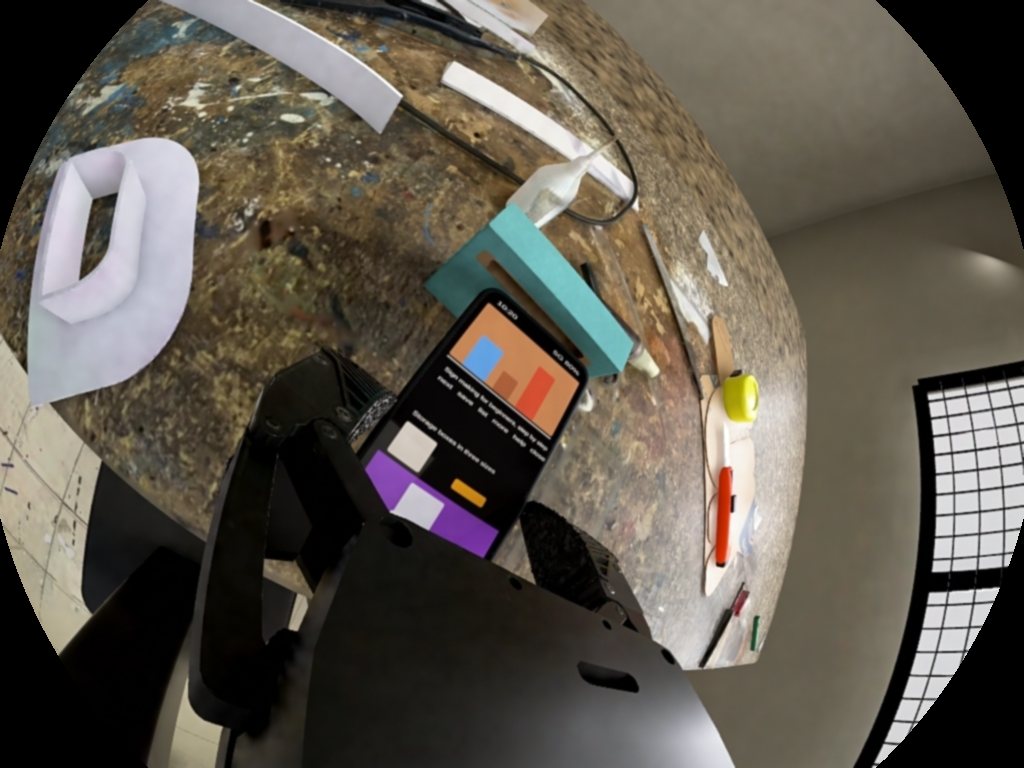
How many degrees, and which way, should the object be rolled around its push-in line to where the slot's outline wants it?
8° clockwise.
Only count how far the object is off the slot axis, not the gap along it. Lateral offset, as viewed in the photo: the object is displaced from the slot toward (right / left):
Right
